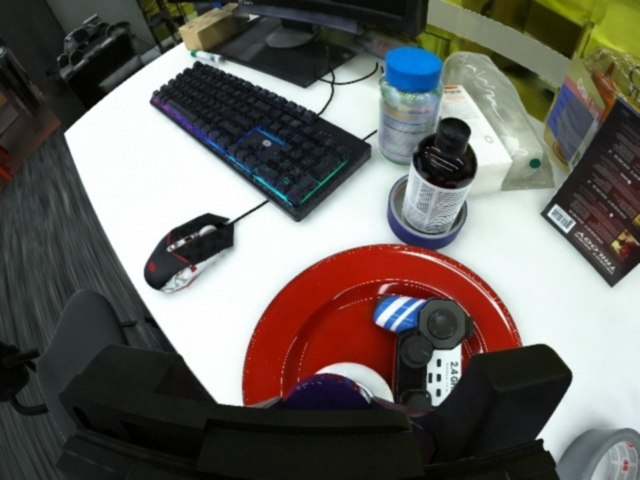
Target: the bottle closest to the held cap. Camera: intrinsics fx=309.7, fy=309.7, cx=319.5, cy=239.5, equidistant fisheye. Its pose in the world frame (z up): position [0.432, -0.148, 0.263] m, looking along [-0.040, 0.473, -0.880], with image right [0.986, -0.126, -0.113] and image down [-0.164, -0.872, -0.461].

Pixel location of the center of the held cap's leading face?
(326, 414)
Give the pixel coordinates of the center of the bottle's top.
(344, 411)
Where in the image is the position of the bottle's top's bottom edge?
(344, 444)
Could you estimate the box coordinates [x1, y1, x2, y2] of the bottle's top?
[310, 378, 379, 444]
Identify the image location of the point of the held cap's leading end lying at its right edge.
(370, 411)
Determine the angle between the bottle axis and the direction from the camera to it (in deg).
5°
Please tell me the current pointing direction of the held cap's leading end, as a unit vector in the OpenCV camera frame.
[0.02, 0.18, 0.98]
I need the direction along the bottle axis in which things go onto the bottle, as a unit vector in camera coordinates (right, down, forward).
[0.11, 0.46, 0.88]
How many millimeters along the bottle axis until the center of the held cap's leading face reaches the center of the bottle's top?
Can't tell exactly when looking along the axis: about 5 to 24 mm. A side view would help.
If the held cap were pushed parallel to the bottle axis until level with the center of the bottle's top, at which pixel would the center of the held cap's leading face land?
(328, 412)
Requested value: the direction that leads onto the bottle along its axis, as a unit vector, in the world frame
[0.00, 0.00, -1.00]
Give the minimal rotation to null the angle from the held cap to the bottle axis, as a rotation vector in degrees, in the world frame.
[-18, -3, 0]
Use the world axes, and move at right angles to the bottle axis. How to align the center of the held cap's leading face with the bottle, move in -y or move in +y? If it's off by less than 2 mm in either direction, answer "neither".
neither
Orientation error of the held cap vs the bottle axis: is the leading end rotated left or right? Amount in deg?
Hard to tell from this view: somewhere between 34° left and 3° right. I'd look again from closer, or from another side.
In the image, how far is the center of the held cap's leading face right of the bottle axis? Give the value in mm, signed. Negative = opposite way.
-9.3
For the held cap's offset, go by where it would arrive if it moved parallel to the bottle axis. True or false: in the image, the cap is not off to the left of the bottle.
False
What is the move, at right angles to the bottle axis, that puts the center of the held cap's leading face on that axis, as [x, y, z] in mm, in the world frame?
[9.2, -0.7, 0.0]
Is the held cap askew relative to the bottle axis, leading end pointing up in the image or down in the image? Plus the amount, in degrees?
Unclear from this view: probably between 29° up and 7° down. A closer look or another angle would help.
